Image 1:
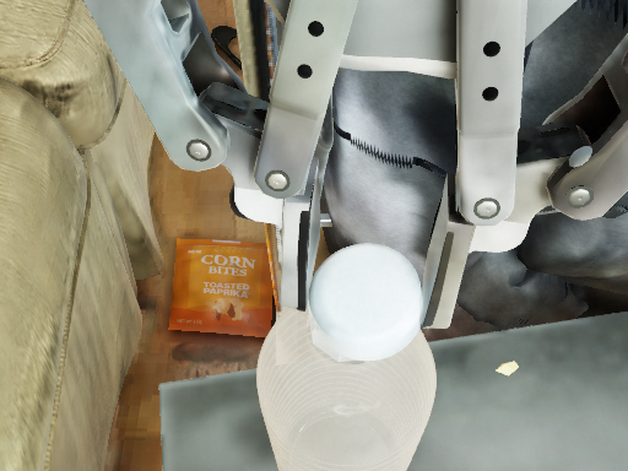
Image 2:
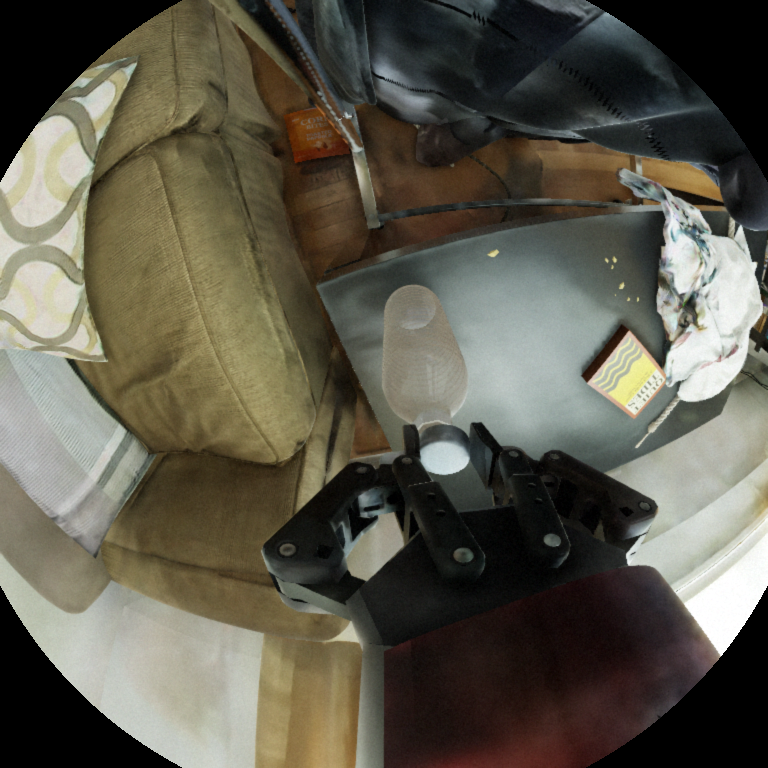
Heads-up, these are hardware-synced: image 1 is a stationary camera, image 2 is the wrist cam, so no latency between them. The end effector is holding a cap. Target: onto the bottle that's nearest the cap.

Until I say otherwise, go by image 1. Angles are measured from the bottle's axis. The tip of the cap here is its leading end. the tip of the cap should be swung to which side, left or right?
left
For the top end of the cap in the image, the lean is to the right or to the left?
left
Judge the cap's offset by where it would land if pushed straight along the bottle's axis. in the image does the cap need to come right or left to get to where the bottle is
left
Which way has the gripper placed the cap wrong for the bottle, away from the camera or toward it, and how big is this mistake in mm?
Toward the camera, 1 mm.
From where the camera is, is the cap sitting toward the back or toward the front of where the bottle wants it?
front
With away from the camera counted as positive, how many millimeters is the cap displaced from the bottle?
-1 mm
